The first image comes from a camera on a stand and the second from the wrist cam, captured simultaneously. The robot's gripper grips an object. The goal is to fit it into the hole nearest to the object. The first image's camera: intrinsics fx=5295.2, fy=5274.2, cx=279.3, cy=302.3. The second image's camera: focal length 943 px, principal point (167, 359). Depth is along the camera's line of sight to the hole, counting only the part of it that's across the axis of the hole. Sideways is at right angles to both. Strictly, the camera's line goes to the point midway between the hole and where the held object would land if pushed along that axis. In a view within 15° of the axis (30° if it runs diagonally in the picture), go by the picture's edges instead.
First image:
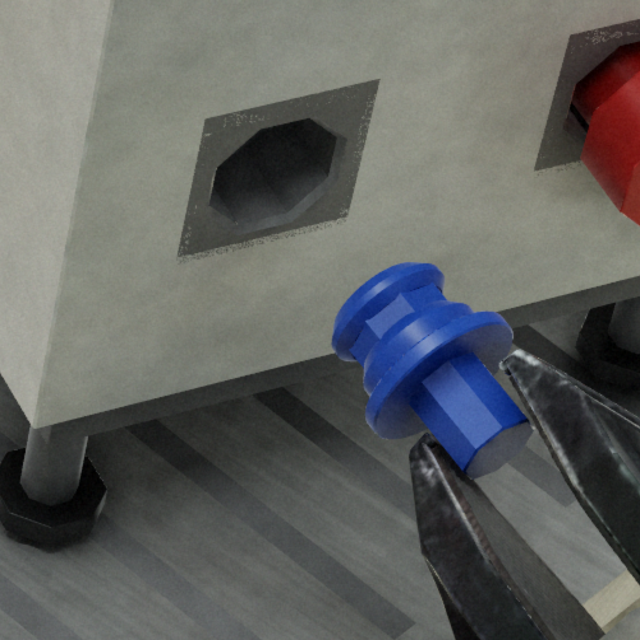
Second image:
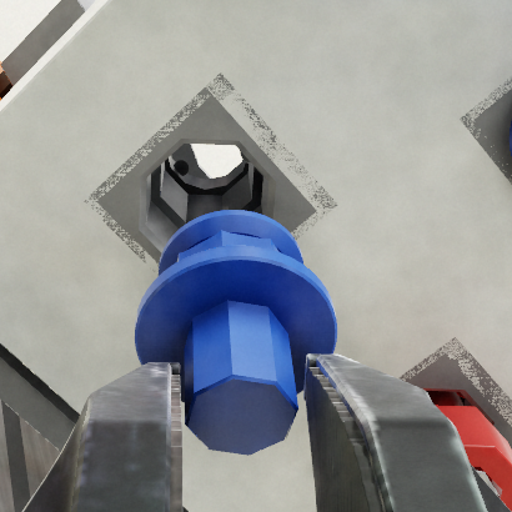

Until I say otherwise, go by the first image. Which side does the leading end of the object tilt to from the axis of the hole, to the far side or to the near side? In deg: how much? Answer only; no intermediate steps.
near side, 12°
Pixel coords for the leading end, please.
(377, 299)
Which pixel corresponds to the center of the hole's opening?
(276, 174)
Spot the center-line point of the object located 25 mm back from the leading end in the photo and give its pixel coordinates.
(486, 434)
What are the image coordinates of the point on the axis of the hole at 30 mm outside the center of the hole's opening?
(374, 323)
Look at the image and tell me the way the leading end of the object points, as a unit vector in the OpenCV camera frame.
[-0.57, -0.72, 0.39]
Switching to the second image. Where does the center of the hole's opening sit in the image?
(207, 206)
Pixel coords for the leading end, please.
(230, 262)
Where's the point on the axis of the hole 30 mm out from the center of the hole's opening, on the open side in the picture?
(207, 281)
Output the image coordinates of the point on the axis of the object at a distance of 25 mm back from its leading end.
(239, 398)
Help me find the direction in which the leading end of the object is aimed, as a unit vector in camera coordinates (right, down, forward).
[0.01, -0.65, 0.76]
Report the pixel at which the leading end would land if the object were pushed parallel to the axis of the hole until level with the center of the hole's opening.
(226, 192)
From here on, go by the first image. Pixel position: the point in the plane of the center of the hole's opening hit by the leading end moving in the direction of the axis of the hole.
(282, 155)
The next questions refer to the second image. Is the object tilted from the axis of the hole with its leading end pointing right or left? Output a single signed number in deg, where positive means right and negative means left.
-1
